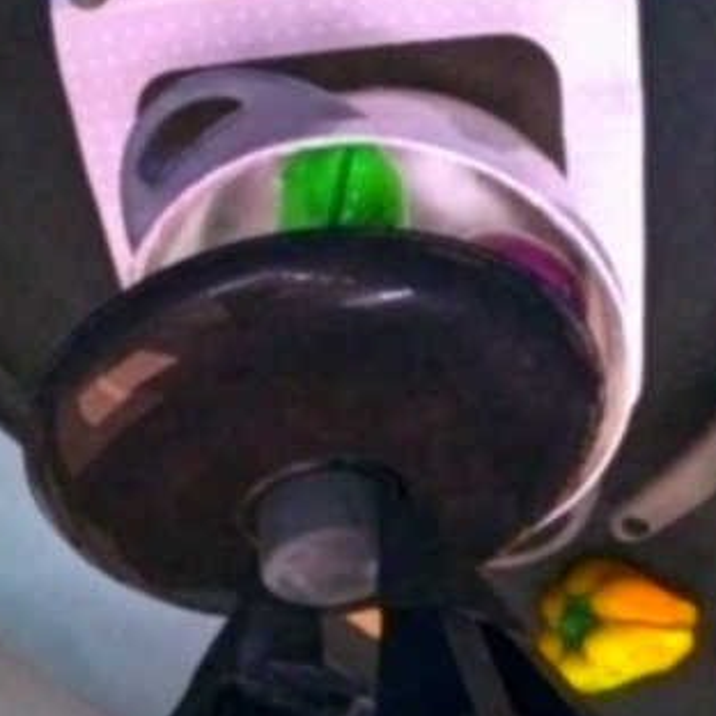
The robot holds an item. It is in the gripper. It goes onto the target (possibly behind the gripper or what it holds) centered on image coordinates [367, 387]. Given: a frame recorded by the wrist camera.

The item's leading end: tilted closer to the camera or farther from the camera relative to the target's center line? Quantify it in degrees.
Closer, 7°
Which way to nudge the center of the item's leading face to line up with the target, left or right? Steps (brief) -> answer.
Leading end at (321, 458), target at (367, 387)
Gap along the axis ≈ 23.8 mm
Pushed straight on, it lands at (341, 387)
Its miss has a component of 25.5 px left
Scale that way ≈ 4.58 px/mm
Offset = 25.5 / 4.58 = 5.6 mm
Answer: Right
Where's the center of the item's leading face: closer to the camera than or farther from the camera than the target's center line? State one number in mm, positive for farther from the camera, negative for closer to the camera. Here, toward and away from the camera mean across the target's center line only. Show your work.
Leading end at (321, 458), target at (367, 387)
Gap along the axis ≈ 23.8 mm
Pushed straight on, it lands at (341, 387)
Its miss has a component of 6.2 px farther from the camera
Scale that way ≈ 3.6 px/mm
Offset = 6.2 / 3.6 = 1.7 mm
Answer: 1.7
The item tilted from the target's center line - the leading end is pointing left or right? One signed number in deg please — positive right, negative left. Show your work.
Leading end at (321, 458)
20 mm back along its center line: (335, 541)
If it were straight, that would be at (300, 529)
The difference has a component of 37.4 px right
At about 5.54 px/mm, that's 37.4 / 5.54 = 6.8 mm
Its rear end leans asin(6.8 / 20) = 20° that way, so its leading end points left
Answer: -20
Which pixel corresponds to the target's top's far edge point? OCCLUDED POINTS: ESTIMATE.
(320, 556)
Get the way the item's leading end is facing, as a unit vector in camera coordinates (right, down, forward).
[-0.15, -0.58, 0.80]
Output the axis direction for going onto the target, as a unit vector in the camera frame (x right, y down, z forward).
[0.16, -0.43, 0.89]
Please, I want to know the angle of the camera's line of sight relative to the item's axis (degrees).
52°
